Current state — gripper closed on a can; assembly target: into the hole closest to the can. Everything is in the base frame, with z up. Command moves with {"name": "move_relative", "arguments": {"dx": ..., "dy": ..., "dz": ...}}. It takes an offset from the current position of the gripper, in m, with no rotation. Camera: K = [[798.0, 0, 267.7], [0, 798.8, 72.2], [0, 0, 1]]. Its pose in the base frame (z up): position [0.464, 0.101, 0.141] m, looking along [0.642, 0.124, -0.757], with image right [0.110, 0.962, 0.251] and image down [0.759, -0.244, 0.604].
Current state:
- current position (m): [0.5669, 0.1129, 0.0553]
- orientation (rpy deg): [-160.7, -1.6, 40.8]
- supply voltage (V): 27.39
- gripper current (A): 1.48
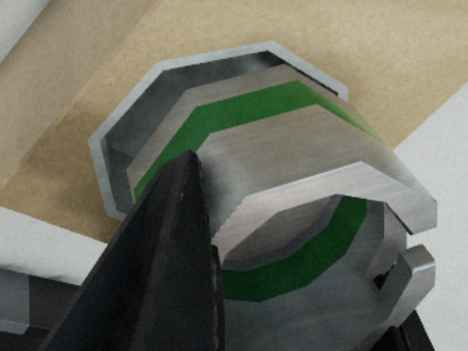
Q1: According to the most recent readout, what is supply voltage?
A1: 27.39 V
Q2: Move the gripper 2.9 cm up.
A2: {"name": "move_relative", "arguments": {"dx": 0.0000, "dy": 0.0000, "dz": 0.0290}}
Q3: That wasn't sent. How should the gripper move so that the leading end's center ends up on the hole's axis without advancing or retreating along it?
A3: {"name": "move_relative", "arguments": {"dx": 0.0001, "dy": -0.0026, "dz": 0.0000}}
